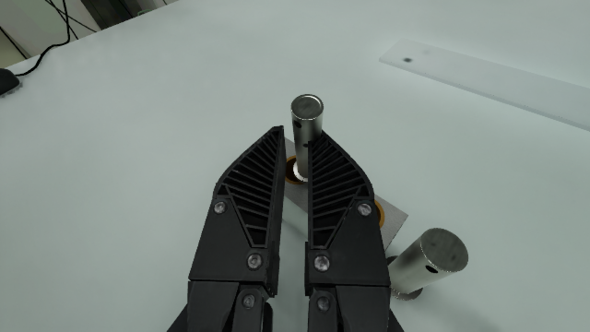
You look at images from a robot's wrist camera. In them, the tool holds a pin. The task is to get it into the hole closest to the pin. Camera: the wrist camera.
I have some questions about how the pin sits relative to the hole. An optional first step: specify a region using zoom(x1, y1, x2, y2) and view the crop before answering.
zoom(210, 40, 390, 220)
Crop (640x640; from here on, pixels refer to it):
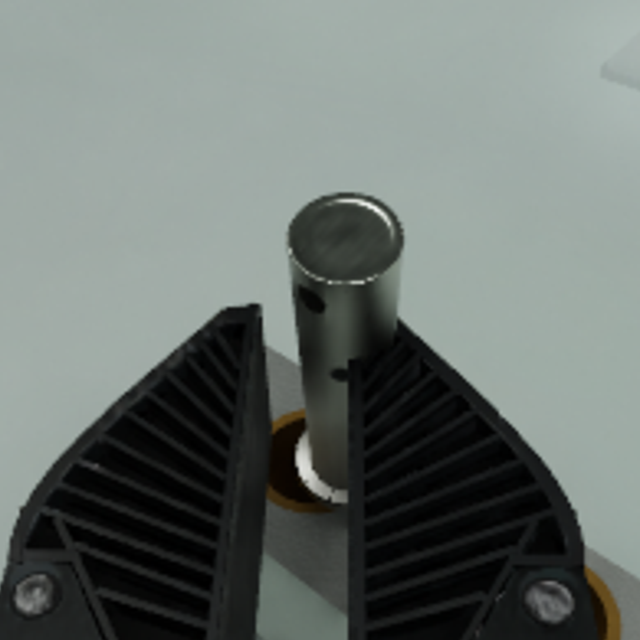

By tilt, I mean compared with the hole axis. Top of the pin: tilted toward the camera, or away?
Toward

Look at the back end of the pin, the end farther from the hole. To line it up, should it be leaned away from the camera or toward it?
Away

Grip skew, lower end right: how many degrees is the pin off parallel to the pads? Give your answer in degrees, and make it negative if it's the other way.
0

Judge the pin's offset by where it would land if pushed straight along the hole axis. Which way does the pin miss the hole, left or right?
right

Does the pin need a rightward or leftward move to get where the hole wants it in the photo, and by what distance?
Leftward, 6.1 mm

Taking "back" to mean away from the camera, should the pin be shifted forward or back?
back

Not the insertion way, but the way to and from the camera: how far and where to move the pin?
3.9 mm farther from the camera

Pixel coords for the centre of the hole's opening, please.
[314, 458]

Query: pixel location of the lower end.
[347, 462]

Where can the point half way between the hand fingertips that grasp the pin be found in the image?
[346, 366]

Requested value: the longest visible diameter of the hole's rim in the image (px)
108

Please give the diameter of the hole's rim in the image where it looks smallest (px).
87

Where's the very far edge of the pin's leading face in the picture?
[344, 416]

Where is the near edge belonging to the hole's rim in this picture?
[316, 503]

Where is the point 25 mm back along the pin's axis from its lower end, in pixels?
[347, 398]

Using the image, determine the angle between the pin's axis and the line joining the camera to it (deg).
24

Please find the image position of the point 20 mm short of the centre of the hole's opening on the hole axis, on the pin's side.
[309, 390]

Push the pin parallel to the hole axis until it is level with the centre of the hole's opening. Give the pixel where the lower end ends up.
[348, 473]
